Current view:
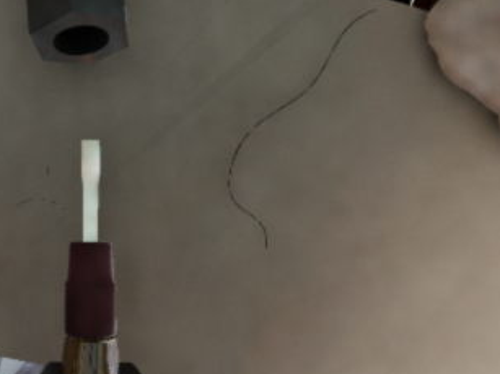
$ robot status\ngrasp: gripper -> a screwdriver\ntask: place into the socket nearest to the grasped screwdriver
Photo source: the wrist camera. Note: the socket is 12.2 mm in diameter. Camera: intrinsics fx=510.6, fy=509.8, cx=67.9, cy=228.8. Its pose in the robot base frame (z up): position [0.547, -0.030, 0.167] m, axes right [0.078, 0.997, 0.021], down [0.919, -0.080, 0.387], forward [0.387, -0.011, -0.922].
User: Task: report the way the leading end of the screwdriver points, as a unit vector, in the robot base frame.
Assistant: [-0.91, 0.08, -0.42]

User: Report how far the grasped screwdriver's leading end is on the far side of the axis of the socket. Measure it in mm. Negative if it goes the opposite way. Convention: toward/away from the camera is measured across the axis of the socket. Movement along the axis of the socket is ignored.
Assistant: +4.4

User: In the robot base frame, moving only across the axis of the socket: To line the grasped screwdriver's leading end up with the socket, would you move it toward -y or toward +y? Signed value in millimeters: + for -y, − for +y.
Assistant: +0.4

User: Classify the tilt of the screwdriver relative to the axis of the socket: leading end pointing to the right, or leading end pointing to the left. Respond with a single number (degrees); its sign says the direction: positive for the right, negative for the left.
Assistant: +5

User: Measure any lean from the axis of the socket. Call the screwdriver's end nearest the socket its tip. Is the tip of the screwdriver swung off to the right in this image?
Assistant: Yes.

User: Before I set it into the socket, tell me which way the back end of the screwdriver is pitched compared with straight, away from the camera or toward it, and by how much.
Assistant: Away from the camera by 7°

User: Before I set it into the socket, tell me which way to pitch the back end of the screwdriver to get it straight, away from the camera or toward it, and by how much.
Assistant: Toward the camera by 7°

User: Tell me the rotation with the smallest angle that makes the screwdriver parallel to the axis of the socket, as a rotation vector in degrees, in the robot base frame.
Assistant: [-3, -7, 4]

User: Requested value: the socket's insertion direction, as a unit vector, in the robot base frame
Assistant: [-0.85, 0.00, -0.53]
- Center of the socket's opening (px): (81, 41)
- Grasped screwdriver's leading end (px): (90, 140)
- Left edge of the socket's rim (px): (52, 44)
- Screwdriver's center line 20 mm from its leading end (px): (90, 232)
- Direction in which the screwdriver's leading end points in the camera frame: [0.00, -1.00, 0.03]
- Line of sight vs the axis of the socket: 61 deg
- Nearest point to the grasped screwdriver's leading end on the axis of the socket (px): (89, 133)
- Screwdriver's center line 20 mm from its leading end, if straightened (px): (98, 231)
